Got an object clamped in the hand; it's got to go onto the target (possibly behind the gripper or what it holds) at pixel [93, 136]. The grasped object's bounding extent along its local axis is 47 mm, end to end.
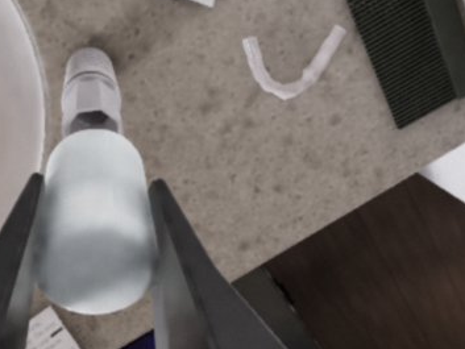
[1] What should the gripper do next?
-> Swing the object's tail end 7° nearer to the camera, pivoting on its leading end. Move the object 0.9 mm further from the camera. Then guide it straight on.

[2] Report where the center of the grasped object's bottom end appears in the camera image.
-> [95, 168]

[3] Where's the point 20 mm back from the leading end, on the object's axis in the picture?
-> [95, 205]

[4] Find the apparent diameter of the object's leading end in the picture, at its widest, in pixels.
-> 93

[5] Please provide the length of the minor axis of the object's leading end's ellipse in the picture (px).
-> 80

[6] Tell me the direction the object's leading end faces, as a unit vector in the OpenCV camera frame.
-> [-0.08, -0.46, 0.89]

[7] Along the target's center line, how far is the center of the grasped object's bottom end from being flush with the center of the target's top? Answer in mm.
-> 32.2 mm

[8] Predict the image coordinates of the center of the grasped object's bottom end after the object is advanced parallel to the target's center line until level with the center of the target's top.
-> [93, 134]

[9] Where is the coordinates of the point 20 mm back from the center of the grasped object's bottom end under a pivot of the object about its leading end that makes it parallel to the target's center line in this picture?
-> [96, 198]
